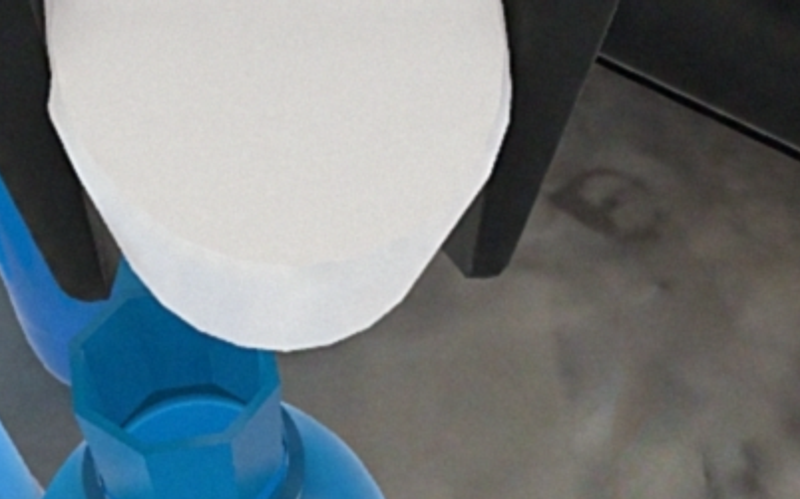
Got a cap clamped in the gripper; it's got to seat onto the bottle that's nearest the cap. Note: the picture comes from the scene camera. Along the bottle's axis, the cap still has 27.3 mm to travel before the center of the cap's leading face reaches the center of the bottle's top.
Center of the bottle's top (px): (174, 362)
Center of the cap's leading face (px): (278, 183)
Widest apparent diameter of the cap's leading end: 345 px
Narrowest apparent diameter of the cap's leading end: 326 px
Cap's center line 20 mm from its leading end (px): (284, 74)
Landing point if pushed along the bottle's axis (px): (281, 357)
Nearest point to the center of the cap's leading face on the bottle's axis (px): (136, 186)
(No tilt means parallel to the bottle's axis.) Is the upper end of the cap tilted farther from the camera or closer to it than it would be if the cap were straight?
closer
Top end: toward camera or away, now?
toward
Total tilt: 26°
